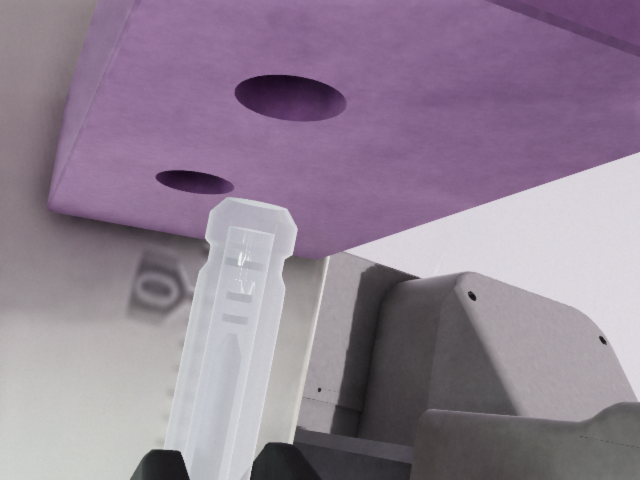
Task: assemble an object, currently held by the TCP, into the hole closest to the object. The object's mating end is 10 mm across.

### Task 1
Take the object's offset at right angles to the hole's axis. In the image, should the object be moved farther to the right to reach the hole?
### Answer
Yes
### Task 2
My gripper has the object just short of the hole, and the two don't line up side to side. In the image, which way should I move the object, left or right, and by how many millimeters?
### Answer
Right, 2.4 mm
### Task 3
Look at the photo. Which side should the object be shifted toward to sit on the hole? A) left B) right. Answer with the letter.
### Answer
B
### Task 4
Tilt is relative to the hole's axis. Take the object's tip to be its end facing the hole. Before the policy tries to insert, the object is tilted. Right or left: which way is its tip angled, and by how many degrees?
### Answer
Right, 5 degrees
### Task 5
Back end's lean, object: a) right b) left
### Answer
b
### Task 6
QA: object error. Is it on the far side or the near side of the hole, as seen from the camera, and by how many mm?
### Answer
Far side, 5.8 mm
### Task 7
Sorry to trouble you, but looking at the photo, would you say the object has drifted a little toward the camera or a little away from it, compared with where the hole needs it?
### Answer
away
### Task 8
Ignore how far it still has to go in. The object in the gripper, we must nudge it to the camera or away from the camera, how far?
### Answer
To the camera, 5.8 mm.
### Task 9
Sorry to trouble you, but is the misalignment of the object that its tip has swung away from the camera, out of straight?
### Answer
No
